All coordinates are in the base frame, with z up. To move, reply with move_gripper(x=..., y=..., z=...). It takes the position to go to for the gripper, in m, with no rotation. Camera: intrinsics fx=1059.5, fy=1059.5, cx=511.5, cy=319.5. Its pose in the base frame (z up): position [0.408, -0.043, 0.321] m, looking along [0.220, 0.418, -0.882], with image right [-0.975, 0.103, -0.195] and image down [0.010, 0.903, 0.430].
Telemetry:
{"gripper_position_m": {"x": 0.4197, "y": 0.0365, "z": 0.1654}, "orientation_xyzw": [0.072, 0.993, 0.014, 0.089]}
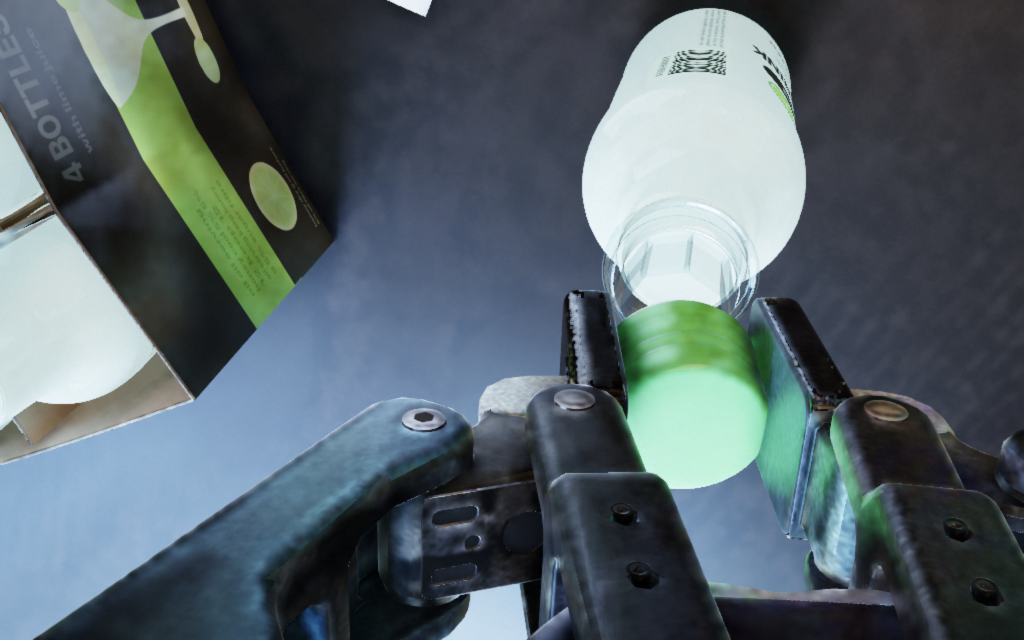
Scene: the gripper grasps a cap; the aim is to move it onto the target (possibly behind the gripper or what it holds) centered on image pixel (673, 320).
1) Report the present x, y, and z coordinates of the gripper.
{"x": 0.4197, "y": 0.0365, "z": 0.1654}
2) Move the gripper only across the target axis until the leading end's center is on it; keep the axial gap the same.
move_gripper(x=0.4200, y=0.0304, z=0.1654)
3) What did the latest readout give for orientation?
[0.072, 0.993, 0.014, 0.089]
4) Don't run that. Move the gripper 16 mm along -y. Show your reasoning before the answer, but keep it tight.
Now at {"x": 0.4197, "y": 0.0365, "z": 0.1654}
Move by {"x": 0.0000, "y": -0.0160, "z": 0.0000}
x: 0.4197 + 0.0000 = 0.4197
y: 0.0365 - 0.0160 = 0.0205
z: 0.1654 + 0.0000 = 0.1654
Final answer: move_gripper(x=0.4197, y=0.0205, z=0.1654)
